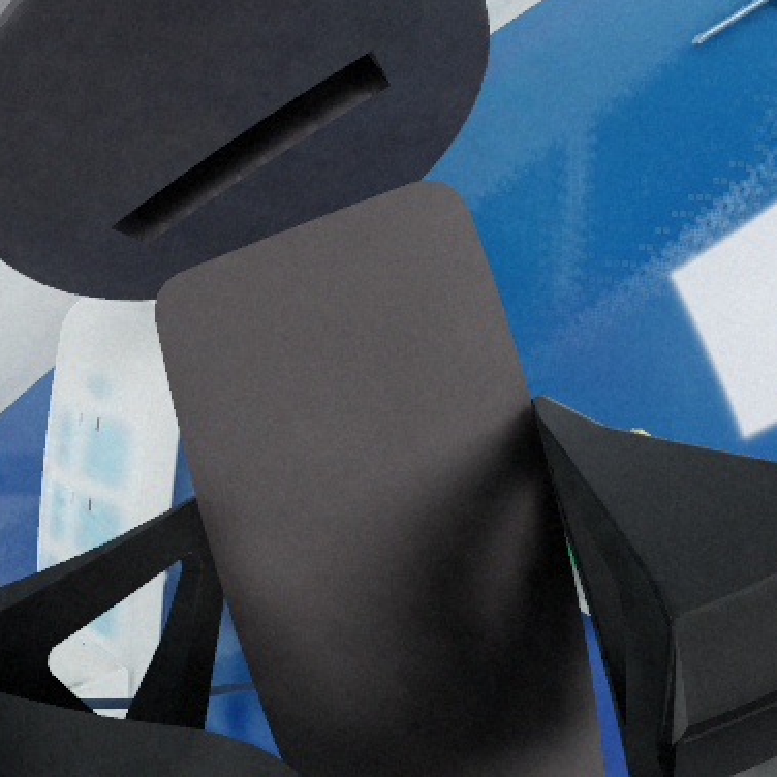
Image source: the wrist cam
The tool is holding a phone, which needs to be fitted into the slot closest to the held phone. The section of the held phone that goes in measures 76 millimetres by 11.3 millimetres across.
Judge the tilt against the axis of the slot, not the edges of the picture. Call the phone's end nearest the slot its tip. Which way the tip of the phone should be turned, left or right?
It should be turned to the left.

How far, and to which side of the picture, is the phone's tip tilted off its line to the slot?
9° to the right

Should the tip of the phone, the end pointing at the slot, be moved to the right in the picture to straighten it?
No

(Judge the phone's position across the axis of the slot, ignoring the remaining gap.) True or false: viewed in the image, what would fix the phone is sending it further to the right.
False

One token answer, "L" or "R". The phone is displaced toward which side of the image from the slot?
R

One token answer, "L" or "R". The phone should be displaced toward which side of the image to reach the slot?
L

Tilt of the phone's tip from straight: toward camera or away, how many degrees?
Toward, 10°

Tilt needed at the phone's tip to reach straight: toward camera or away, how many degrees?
Away, 10°

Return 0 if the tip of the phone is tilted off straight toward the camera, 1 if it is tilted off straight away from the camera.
0
